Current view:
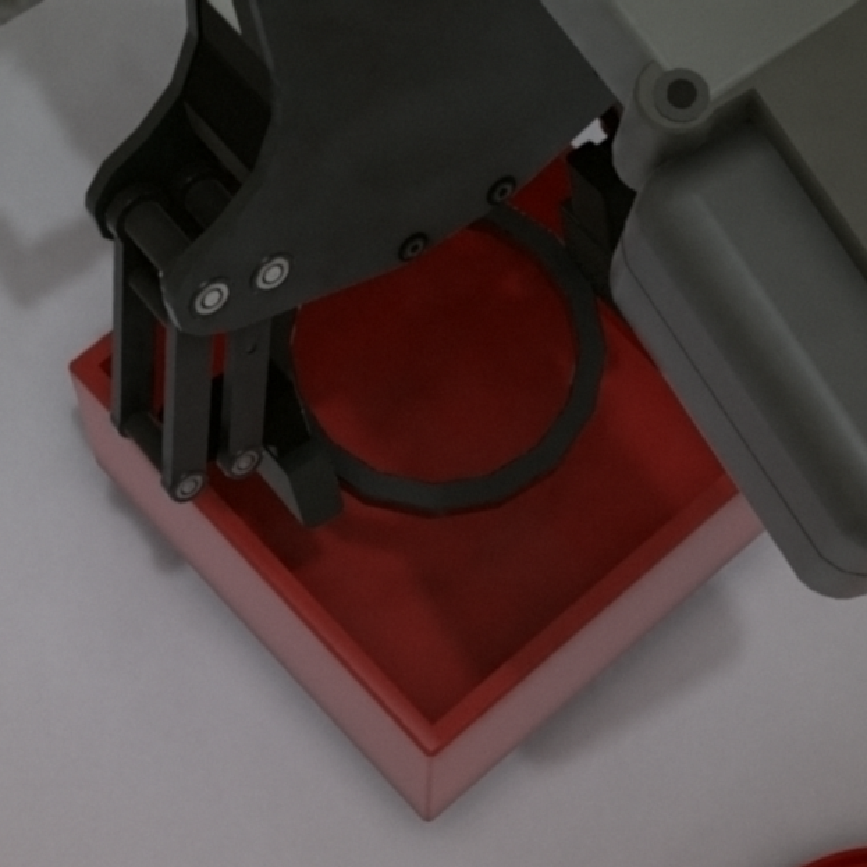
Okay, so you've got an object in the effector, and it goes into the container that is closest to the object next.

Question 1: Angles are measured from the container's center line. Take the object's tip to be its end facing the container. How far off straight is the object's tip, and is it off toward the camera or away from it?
3.2°, away from the camera
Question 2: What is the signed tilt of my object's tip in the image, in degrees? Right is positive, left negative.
-3.2°
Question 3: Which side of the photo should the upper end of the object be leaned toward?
The left.
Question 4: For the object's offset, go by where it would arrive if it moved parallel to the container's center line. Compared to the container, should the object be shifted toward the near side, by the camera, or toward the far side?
Toward the near side, 3 mm.
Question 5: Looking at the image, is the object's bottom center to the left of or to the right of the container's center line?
Left
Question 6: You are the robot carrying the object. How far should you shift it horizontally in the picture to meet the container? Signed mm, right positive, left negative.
+3 mm
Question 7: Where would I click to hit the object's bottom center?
(432,355)
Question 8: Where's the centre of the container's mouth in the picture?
(450,383)
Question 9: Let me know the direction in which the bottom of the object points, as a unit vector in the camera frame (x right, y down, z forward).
[-0.03, 0.28, 0.96]
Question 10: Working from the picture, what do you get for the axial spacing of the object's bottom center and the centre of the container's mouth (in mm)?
4
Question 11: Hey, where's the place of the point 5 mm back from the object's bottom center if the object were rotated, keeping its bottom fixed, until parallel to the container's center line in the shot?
(433,343)
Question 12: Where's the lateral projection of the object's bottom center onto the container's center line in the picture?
(451,373)
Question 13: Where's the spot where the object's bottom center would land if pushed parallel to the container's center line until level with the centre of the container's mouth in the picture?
(432,365)
